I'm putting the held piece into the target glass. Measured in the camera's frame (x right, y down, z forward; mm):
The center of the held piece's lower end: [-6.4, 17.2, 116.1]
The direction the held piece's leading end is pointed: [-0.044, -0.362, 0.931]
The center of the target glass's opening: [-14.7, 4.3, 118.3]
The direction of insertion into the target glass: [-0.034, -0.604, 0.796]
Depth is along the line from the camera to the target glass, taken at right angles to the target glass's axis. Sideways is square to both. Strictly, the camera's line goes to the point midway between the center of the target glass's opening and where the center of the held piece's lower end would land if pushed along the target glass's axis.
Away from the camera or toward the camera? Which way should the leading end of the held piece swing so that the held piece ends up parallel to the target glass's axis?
toward
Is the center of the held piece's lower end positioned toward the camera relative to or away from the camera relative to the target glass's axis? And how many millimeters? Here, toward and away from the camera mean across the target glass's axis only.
away, 8.2 mm
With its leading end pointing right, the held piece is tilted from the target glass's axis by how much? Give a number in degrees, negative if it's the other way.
1
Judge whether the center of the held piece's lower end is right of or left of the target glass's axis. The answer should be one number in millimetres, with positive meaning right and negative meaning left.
8.8
